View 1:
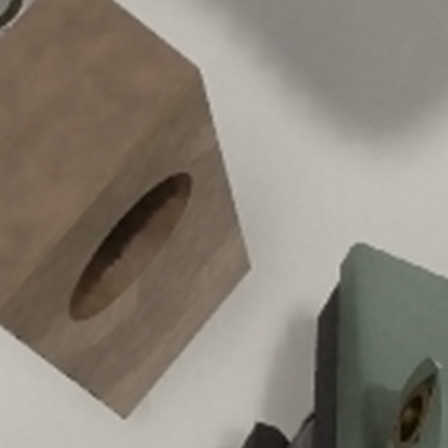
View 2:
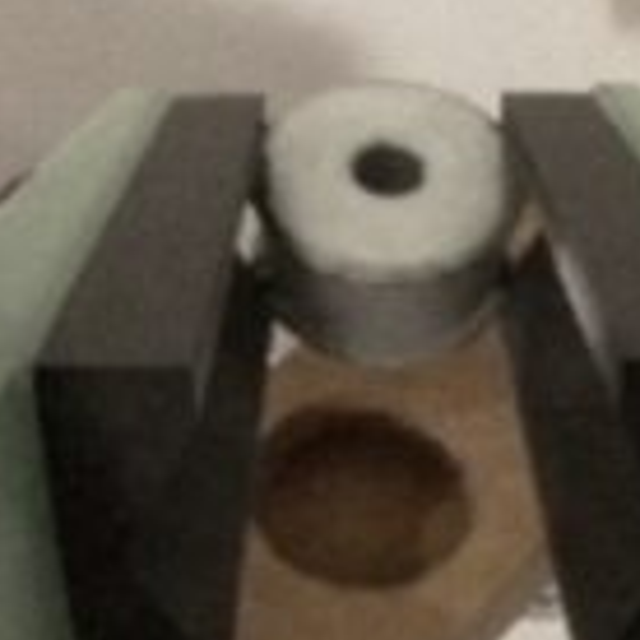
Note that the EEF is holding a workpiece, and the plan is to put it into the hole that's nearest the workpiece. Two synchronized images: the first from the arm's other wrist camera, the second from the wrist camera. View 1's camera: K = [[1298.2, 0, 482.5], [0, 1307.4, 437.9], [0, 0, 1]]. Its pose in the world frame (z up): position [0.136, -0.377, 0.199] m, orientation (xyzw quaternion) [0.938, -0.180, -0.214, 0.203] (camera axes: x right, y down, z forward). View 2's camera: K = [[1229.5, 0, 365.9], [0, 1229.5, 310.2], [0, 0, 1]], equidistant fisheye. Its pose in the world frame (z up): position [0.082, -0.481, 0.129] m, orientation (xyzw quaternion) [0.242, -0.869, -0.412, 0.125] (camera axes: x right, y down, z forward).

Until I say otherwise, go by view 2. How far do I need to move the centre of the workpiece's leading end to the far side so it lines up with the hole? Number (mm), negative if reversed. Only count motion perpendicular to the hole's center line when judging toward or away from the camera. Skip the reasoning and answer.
-2.9
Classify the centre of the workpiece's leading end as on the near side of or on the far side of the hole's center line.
Far side
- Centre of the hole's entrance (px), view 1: (132, 247)
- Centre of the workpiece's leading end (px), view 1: (332, 393)
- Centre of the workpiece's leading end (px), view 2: (381, 264)
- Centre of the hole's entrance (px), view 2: (363, 486)
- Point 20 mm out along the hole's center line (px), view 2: (370, 372)
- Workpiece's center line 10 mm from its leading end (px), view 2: (387, 183)
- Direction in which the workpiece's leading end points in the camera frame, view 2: [-0.03, 0.61, 0.79]
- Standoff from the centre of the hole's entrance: 31.6 mm
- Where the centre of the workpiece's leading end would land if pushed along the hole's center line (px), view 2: (368, 463)
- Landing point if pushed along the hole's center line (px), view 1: (142, 244)
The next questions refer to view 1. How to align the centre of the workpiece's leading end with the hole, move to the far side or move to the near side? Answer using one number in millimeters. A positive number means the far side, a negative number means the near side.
-2.6
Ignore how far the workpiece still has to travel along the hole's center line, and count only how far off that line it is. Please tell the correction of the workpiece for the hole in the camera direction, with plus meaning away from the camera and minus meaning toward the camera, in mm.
-2.6 mm
